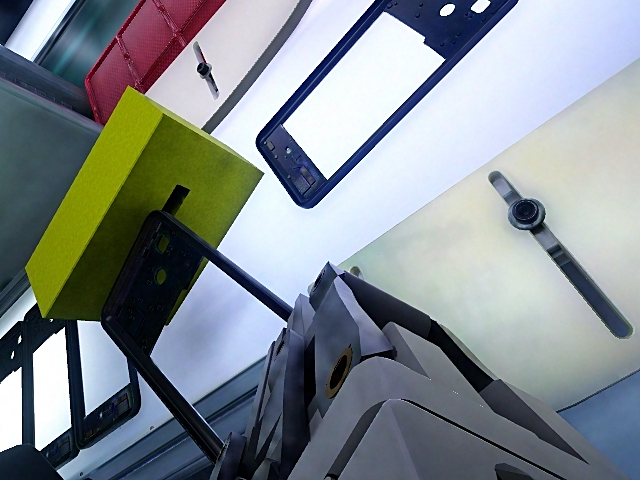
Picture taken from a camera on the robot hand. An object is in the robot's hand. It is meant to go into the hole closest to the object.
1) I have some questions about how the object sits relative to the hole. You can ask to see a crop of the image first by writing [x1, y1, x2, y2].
[0, 130, 350, 480]
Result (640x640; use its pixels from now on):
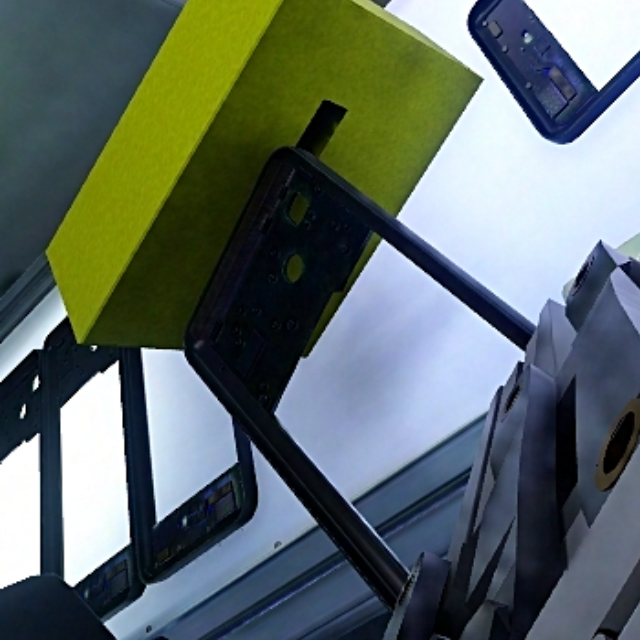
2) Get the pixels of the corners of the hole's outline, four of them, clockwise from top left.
[324, 98], [348, 109], [229, 303], [202, 300]
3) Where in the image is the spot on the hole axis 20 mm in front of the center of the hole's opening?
[298, 236]
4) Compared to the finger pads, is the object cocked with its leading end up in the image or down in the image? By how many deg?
Down, 1 deg
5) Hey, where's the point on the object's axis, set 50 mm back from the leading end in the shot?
[317, 325]
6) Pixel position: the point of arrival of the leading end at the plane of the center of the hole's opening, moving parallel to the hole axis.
[226, 232]
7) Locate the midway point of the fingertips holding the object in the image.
[563, 377]
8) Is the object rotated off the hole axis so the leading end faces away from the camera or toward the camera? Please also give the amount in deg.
Toward, 1 deg
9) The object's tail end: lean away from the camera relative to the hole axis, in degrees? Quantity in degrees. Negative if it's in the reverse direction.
1
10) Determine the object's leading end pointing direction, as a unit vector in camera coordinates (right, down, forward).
[-0.75, -0.45, 0.49]
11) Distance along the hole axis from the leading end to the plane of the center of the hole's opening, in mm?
7.3 mm
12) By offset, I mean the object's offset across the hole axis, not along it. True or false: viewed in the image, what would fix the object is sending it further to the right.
True
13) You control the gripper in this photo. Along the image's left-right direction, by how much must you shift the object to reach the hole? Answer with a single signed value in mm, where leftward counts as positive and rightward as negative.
-17.6 mm
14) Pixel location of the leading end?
[234, 244]
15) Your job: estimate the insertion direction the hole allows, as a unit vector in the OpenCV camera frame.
[-0.64, -0.52, 0.57]
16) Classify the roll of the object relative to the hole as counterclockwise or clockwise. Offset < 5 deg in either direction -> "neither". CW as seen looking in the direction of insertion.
neither
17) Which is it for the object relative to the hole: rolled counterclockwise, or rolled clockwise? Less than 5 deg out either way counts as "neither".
neither
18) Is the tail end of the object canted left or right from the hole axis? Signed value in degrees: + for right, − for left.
8
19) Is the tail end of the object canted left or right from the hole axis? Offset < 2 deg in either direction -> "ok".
Right
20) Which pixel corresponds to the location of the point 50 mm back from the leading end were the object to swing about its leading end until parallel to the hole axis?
[294, 338]
